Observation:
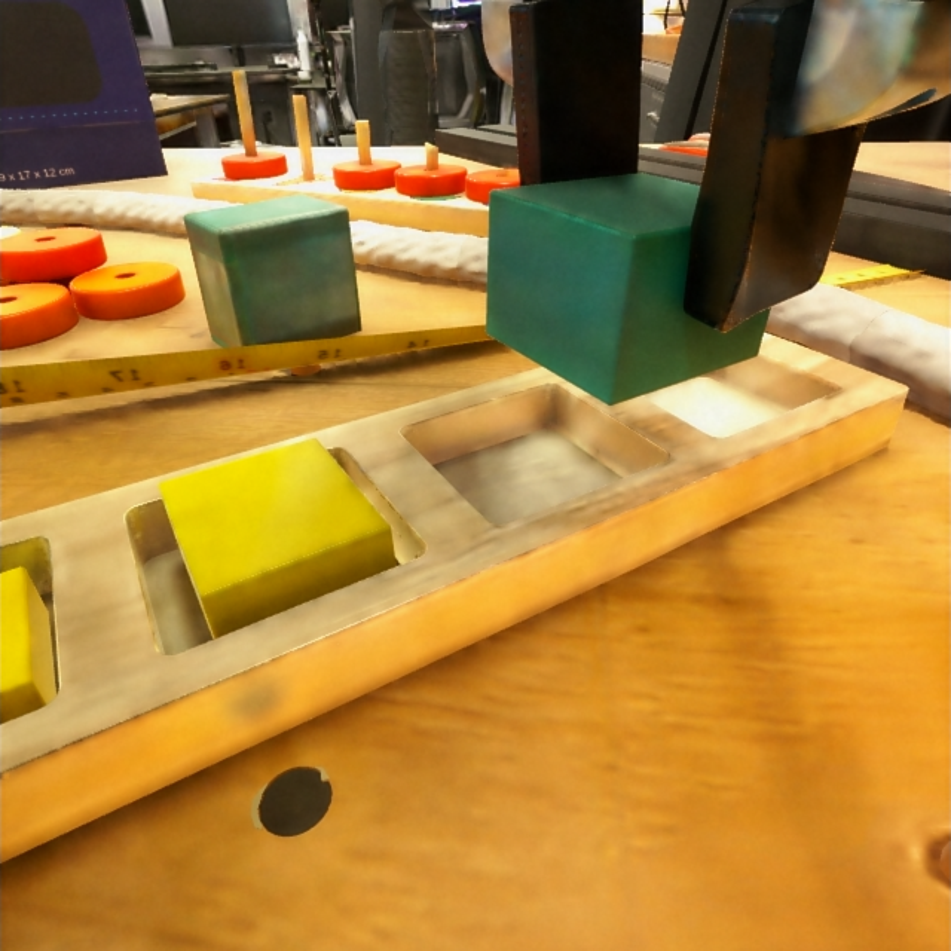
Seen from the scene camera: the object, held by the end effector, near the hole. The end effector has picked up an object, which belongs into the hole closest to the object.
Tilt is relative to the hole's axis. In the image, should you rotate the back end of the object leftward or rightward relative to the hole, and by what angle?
Leftward, 2°
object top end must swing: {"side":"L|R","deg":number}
{"side":"L","deg":2}
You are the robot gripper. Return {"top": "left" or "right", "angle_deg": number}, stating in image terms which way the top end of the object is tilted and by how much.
{"top": "right", "angle_deg": 2}
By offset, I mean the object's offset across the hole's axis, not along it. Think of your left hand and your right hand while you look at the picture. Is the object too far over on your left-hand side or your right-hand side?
It's too far over on the right-hand side.
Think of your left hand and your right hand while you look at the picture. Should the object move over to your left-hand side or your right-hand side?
It should move over to the left-hand side.
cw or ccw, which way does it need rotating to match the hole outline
cw
